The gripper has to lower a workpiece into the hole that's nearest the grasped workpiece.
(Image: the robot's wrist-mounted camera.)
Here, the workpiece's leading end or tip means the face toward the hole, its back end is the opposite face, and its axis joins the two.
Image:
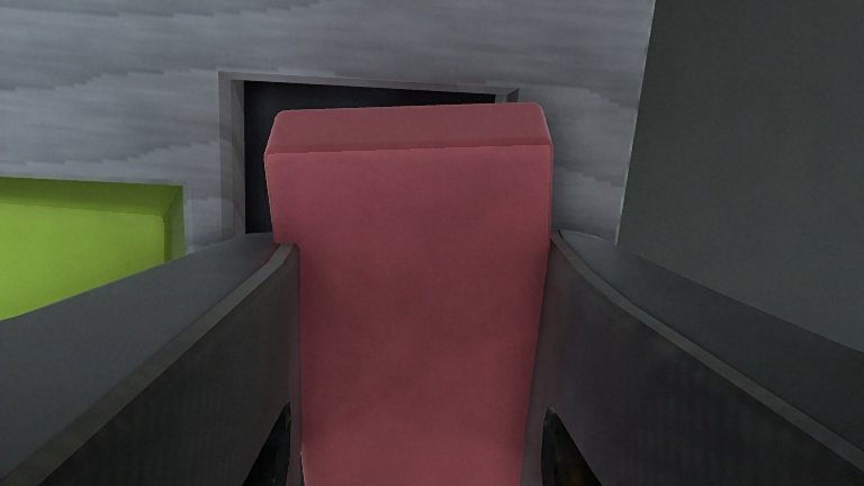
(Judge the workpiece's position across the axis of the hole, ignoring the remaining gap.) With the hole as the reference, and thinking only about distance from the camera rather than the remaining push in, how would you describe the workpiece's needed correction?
Further from the camera

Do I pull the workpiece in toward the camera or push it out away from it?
Push it out away from the camera, 2.0 mm.

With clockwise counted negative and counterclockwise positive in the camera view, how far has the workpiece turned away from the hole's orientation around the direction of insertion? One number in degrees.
+5.6°

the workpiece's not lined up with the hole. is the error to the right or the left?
to the right

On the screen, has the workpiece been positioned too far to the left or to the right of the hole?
It has been positioned too far to the right.

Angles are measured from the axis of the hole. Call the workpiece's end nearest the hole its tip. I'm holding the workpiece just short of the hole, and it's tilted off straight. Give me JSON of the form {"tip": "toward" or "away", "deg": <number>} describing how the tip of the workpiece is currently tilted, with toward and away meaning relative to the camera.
{"tip": "toward", "deg": 5.8}
